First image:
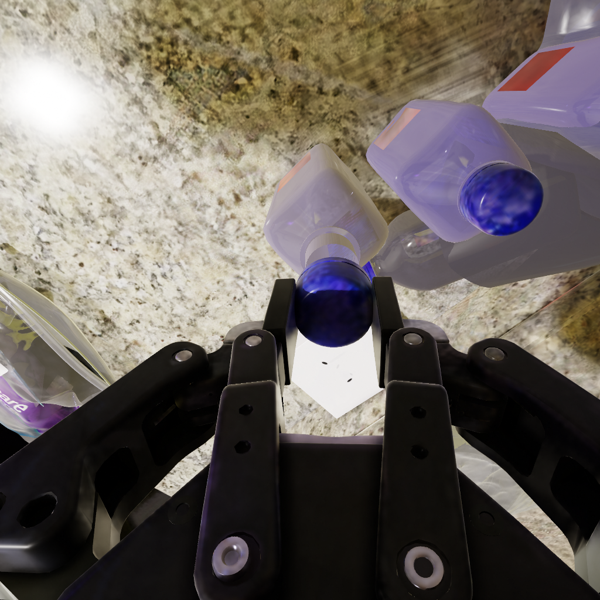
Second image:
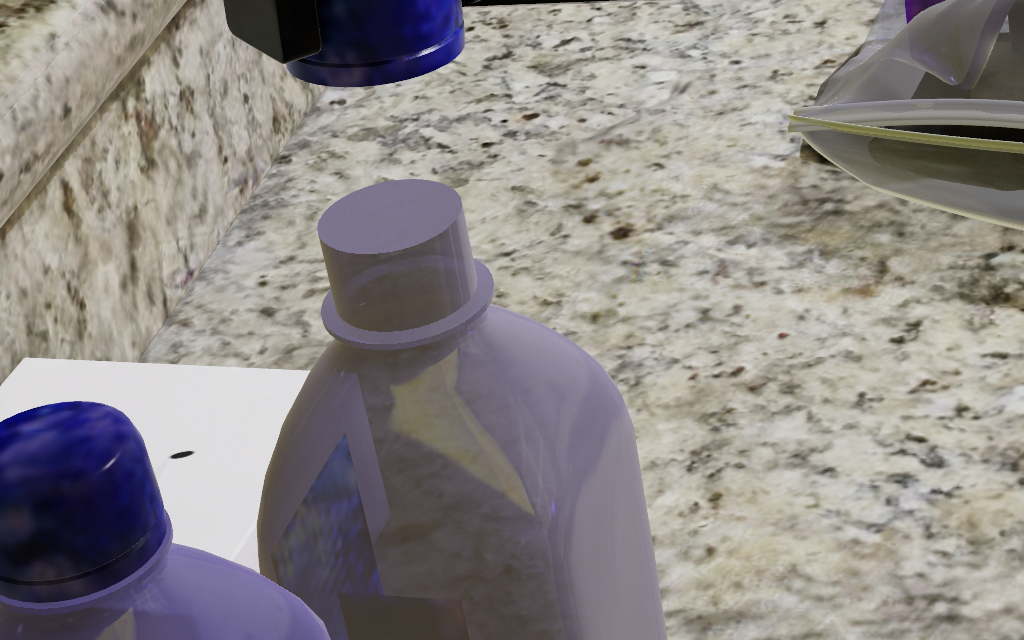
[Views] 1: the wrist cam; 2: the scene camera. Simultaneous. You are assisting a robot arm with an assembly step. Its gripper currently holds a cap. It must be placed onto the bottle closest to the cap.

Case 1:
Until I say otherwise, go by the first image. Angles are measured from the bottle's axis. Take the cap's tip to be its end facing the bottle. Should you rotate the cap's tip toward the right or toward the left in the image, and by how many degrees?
Toward the left, 5°

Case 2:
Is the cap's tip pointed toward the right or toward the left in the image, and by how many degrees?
Toward the right, 5°

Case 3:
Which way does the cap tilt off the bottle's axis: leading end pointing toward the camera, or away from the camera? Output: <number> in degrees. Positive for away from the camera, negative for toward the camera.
-1

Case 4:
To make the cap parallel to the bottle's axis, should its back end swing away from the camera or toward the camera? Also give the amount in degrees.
toward, 1 degree

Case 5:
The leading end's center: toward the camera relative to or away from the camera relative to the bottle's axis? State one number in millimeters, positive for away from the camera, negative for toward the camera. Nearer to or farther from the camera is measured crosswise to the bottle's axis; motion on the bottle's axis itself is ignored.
-5.3

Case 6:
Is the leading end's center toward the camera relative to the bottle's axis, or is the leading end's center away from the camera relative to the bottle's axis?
toward

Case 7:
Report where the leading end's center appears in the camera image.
(333, 291)

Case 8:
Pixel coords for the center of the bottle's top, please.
(332, 269)

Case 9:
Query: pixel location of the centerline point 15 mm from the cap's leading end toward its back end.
(333, 311)

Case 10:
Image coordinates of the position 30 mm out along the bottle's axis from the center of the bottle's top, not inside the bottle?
(337, 299)

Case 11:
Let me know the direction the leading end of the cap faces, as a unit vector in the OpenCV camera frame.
[0.09, -0.50, 0.86]

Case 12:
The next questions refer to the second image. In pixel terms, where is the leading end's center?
(375, 51)

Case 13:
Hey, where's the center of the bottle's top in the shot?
(389, 215)

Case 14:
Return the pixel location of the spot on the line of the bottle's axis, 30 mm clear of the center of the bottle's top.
(354, 63)

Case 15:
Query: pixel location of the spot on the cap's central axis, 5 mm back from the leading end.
(371, 24)

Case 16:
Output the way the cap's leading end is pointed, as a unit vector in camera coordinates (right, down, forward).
[0.11, 0.88, 0.46]

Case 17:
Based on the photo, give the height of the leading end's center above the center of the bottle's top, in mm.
33.1 mm

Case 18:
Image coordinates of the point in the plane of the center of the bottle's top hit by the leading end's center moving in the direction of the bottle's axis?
(413, 220)

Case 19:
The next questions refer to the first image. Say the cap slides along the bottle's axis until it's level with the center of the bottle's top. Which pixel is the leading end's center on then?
(328, 259)

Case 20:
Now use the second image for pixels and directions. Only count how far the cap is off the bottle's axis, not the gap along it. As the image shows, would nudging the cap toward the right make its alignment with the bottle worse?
Yes

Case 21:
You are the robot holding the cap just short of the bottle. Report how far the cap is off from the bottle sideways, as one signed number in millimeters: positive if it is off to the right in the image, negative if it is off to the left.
+3.9 mm

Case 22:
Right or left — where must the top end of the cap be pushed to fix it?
It must be pushed to the left.
